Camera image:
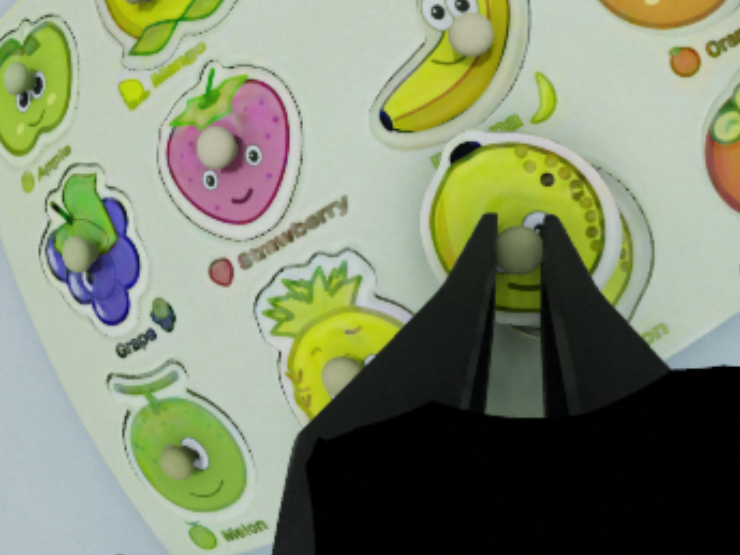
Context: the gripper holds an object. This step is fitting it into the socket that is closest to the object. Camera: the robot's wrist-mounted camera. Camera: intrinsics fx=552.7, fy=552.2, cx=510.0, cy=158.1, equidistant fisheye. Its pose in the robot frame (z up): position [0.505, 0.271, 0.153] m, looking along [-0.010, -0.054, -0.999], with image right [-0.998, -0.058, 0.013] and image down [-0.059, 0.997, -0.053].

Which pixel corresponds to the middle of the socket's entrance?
(562, 252)

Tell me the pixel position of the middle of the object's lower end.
(520, 231)

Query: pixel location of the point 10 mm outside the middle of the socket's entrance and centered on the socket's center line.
(566, 256)

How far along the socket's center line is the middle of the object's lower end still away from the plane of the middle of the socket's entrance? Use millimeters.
Can't tell exactly from nearly end-on: roughly 6 to 22 mm. A side view would settle it.

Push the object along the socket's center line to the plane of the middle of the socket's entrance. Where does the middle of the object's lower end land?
(519, 228)

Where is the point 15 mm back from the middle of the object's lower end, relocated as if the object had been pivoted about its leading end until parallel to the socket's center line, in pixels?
(522, 236)

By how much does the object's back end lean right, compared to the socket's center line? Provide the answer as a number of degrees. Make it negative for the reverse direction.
-2

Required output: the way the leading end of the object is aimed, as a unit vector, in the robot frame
[-0.01, -0.27, -0.96]

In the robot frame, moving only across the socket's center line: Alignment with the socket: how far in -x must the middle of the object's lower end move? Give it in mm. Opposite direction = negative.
12.1

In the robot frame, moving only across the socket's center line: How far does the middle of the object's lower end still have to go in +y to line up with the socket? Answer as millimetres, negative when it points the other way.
5.8

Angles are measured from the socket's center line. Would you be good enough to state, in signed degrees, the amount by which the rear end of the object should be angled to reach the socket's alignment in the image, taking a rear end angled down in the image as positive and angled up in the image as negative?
-16°

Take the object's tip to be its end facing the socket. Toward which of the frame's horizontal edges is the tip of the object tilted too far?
Toward the top edge

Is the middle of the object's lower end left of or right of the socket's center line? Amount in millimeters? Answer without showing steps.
left, 11.7 mm

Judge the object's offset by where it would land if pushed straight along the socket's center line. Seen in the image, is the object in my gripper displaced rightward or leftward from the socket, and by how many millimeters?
Leftward, 11.7 mm

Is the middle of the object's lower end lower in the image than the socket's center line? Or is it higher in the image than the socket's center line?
higher

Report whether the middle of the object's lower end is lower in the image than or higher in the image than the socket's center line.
higher
